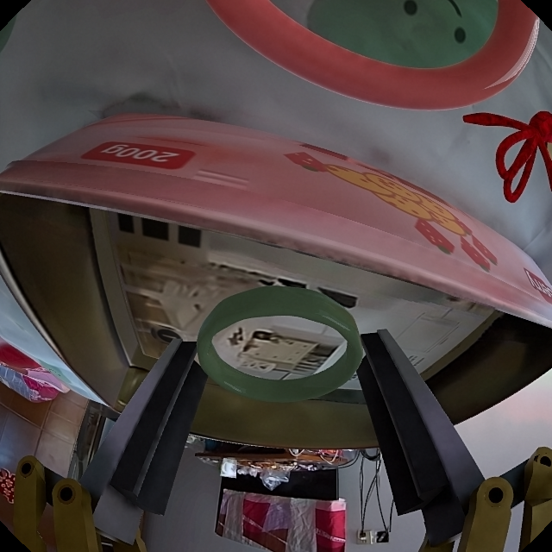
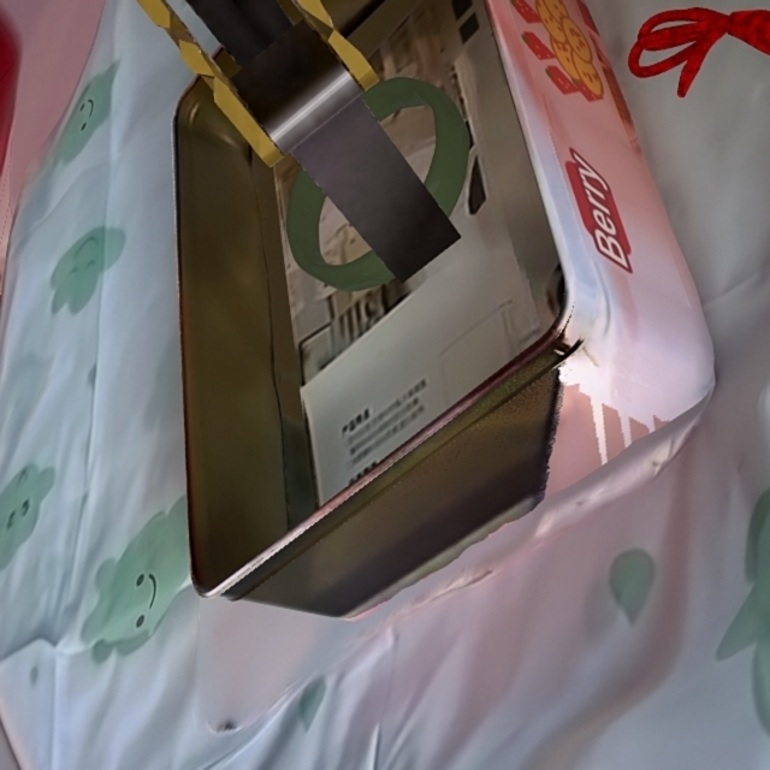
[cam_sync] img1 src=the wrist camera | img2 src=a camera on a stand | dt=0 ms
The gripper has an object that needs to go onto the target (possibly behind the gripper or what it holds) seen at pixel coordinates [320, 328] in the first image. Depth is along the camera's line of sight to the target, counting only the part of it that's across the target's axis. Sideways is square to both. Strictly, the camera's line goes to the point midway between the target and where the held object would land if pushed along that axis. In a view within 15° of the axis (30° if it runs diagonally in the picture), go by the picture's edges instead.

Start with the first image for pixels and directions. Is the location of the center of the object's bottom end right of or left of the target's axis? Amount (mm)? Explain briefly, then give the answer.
Leading end at (279, 344), target at (320, 328)
Gap along the axis ≈ 8.4 mm
Pushed straight on, it lands at (280, 328)
Its miss has a component of 40.0 px left
Scale that way ≈ 2.18 px/mm
Offset = 40.0 / 2.18 = 18.3 mm
So: Left, 18.3 mm
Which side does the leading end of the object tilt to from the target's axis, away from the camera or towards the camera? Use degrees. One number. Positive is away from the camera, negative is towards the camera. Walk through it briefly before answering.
Leading end at (279, 344)
10 mm back along its center line: (279, 363)
If it were straight, that would be at (278, 364)
The difference has a component of 1.3 px towards the camera
At about 1.08 px/mm, that's 1.3 / 1.08 = 1.2 mm
Its tail end leans asin(1.2 / 10) = 7° that way, so its leading end points away from the camera
So: 7
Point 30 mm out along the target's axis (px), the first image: (324, 390)
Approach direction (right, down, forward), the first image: [0.05, -0.69, 0.73]
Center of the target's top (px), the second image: (428, 233)
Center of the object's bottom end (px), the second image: (387, 193)
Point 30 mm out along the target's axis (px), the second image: (351, 197)
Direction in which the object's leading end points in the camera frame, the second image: [0.68, 0.35, 0.64]
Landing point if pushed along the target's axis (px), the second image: (407, 202)
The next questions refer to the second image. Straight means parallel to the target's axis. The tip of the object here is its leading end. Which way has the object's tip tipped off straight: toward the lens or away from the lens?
Away from the lens, by 4°.
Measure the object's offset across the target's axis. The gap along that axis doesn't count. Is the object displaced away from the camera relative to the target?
Yes
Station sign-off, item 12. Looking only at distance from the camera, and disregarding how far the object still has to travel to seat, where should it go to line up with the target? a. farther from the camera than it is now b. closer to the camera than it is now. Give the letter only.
b
